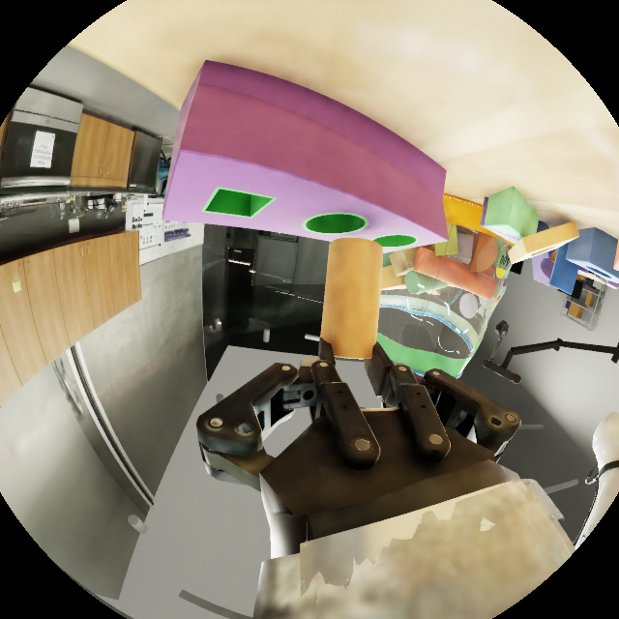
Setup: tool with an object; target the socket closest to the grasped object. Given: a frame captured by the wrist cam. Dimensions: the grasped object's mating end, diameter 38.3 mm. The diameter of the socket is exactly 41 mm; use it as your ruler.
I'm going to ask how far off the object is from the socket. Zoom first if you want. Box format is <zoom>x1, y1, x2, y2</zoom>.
<zoom>220, 170, 420, 370</zoom>
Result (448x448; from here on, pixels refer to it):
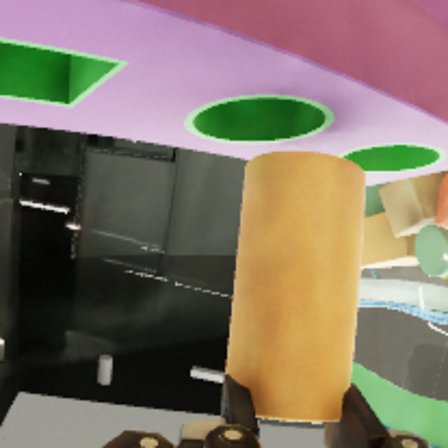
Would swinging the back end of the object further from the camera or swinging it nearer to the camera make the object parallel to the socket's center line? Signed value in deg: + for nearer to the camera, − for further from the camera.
-3
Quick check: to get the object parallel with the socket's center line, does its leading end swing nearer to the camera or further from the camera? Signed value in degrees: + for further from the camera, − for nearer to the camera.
-3
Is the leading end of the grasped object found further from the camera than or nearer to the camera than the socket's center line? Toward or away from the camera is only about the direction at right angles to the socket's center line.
Further
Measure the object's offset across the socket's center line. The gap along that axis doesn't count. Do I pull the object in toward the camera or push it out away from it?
Pull it in toward the camera, 7.7 mm.
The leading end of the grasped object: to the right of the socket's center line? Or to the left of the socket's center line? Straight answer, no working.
Right
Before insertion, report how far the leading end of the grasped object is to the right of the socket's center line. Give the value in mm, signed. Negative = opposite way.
+13.5
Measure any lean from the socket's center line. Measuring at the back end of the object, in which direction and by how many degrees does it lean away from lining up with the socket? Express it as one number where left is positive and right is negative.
+7°
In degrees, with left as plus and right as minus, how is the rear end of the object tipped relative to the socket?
+7°
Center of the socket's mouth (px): (259, 122)
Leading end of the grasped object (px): (305, 169)
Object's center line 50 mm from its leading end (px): (294, 329)
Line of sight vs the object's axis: 73°
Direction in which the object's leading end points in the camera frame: [0.09, -1.00, 0.03]
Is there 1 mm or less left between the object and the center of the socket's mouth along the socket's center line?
No
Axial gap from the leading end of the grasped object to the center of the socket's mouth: 14.0 mm
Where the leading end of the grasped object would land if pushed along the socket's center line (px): (302, 127)
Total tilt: 8°
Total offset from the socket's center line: 15.5 mm
